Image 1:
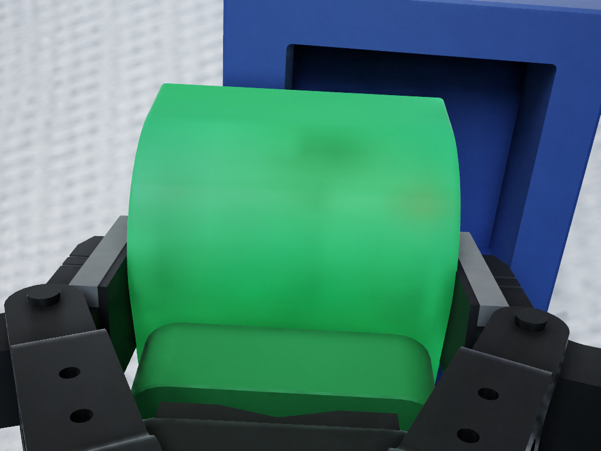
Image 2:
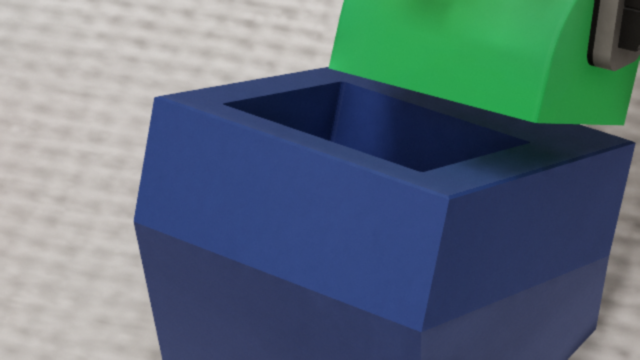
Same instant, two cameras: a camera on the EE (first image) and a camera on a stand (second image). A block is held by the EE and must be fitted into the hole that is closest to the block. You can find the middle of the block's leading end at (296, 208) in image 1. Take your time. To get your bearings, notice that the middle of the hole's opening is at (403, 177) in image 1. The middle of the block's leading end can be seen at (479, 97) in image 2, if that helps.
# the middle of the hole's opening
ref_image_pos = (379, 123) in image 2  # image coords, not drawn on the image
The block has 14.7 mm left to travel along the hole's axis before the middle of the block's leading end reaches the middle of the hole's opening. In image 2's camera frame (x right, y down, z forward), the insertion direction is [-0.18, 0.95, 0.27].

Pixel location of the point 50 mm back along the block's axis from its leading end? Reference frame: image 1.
(286, 359)
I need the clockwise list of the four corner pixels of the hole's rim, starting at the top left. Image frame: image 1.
(286, 43), (557, 64), (504, 293), (275, 272)
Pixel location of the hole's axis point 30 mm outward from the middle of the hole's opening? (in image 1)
(411, 232)
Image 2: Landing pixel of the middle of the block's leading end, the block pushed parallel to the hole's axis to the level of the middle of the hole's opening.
(468, 148)
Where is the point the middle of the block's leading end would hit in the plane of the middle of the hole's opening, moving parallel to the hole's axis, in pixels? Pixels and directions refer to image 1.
(301, 184)
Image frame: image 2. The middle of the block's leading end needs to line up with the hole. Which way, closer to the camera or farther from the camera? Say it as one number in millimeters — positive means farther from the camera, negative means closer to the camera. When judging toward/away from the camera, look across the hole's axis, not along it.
8
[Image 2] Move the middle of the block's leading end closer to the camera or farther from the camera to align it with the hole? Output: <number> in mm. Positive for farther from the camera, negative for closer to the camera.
8
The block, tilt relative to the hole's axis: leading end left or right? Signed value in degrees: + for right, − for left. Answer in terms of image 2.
-1
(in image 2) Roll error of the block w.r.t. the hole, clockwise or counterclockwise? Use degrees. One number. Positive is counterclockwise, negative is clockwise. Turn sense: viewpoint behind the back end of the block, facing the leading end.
1
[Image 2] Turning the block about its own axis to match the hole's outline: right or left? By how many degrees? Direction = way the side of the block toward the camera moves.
Left, 1°
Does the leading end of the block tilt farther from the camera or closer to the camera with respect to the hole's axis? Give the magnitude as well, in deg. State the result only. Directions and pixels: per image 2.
Closer, 8°
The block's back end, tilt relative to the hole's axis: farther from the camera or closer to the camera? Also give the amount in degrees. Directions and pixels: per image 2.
Farther, 8°
